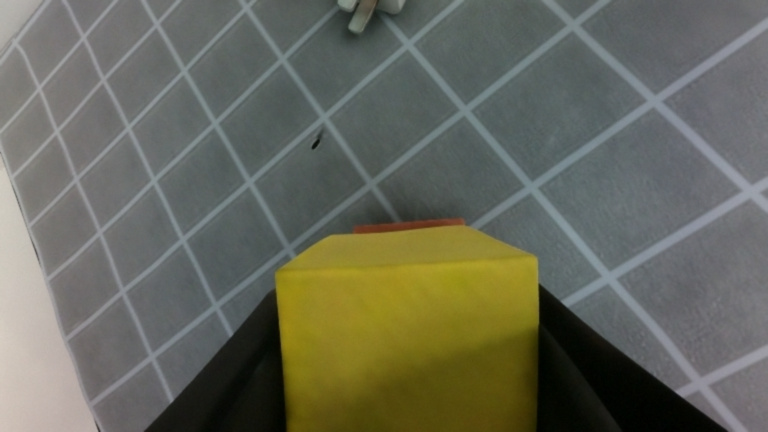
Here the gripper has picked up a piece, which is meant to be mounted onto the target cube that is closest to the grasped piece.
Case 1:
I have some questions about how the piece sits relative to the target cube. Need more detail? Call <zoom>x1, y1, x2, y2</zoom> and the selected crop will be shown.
<zoom>210, 92, 550, 432</zoom>
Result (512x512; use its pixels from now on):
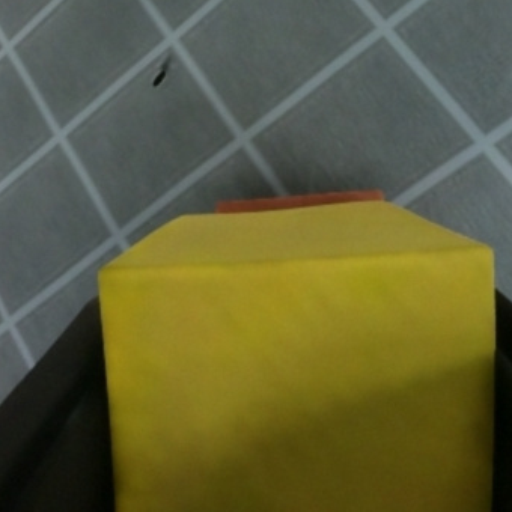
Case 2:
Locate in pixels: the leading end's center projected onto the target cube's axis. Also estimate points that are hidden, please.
[282, 296]
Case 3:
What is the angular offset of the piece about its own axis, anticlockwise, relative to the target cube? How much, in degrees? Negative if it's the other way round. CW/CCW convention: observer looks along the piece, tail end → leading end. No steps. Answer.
-2
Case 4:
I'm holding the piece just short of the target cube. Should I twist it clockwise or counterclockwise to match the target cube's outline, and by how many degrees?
Counterclockwise, 2 degrees.
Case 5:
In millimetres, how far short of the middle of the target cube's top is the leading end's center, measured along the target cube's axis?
Unclear when looking along the axis: about 0 to 8 mm. A side view would help.
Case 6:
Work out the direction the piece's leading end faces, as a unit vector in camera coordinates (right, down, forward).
[0.04, -0.06, 1.00]
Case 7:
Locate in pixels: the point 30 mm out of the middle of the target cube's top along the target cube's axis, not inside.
[238, 330]
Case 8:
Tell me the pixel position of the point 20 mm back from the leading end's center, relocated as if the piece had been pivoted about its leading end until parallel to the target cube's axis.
[251, 341]
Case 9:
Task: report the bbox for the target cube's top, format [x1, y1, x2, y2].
[196, 187, 401, 394]
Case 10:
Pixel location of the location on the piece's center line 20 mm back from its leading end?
[289, 366]
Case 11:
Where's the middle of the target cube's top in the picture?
[291, 290]
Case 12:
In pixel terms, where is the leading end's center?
[286, 309]
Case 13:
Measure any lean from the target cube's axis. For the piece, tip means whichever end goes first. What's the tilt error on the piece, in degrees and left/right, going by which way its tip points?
13° left
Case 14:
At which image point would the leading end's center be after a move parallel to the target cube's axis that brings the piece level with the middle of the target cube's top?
[293, 302]
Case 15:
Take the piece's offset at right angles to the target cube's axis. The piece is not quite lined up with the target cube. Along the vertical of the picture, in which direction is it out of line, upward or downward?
Downward
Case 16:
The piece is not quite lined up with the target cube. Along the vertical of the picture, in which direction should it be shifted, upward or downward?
Upward
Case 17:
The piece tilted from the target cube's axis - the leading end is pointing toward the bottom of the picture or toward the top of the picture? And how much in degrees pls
8° up
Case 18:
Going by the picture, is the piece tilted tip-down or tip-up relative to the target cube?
tip-up
